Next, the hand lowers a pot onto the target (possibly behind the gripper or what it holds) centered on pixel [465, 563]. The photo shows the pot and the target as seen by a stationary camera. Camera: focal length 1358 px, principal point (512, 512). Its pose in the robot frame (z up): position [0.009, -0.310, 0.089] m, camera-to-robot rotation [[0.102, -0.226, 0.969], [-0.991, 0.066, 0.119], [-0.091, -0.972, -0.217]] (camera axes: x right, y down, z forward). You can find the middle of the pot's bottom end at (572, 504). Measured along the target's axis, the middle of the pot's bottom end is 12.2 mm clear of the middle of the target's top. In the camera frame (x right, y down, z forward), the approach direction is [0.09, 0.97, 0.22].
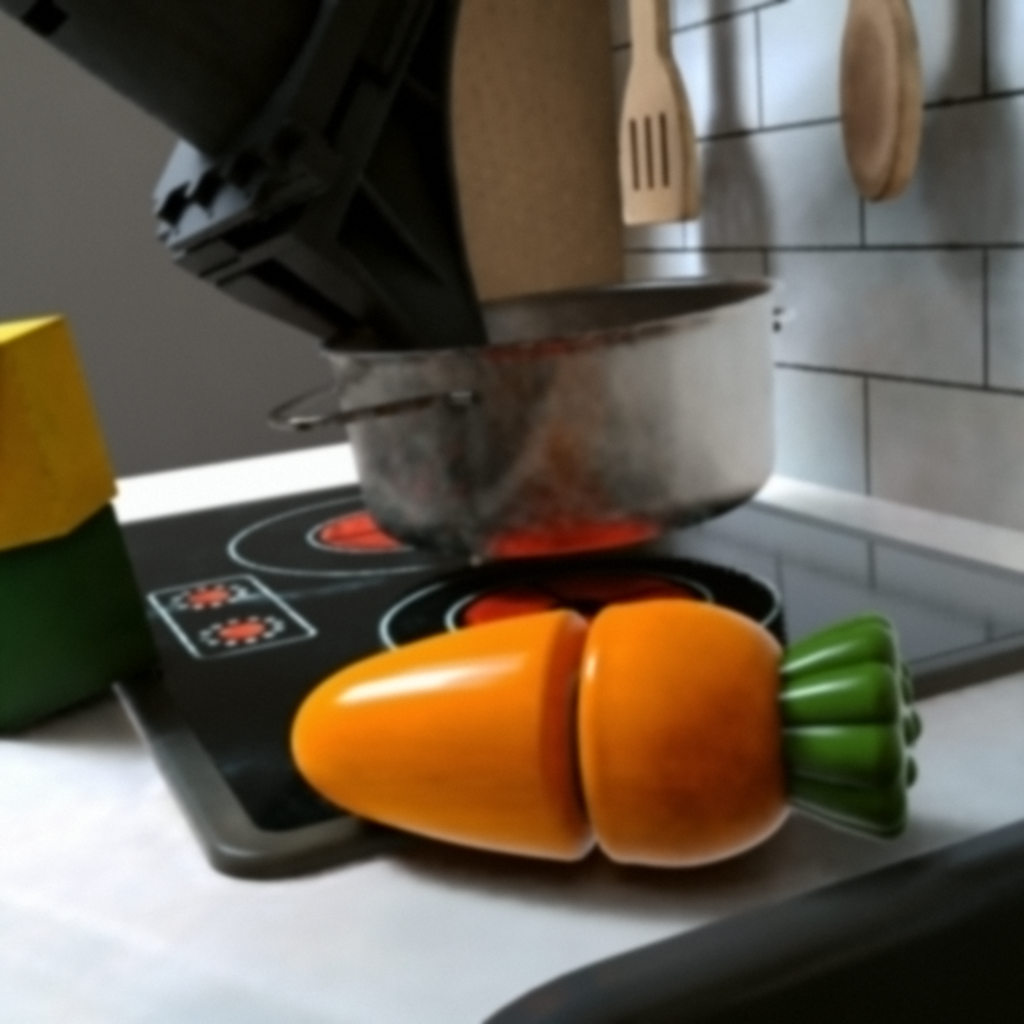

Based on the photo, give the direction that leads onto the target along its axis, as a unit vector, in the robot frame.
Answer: [0.00, 0.00, -1.00]

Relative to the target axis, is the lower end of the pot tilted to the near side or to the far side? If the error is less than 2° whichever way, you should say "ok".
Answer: ok

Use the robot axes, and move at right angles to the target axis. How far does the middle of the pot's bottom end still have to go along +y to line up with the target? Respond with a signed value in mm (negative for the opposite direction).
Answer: +29.0

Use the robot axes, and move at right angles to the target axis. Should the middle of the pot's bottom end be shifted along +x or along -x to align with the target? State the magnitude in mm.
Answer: -x, 9.3 mm

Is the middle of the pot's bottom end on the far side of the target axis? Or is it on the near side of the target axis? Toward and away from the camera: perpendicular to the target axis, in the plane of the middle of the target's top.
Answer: Far side

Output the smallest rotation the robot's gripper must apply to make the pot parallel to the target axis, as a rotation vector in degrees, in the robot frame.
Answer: [2, 2, 0]
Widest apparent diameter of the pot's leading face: 379 px
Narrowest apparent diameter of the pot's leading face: 90 px
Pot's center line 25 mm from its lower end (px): (560, 413)
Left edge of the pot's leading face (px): (386, 529)
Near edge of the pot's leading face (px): (585, 554)
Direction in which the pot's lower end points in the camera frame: [0.13, 0.96, 0.24]
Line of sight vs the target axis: 75°
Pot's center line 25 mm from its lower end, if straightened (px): (564, 412)
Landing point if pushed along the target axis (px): (575, 548)
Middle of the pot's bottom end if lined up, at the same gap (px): (461, 519)
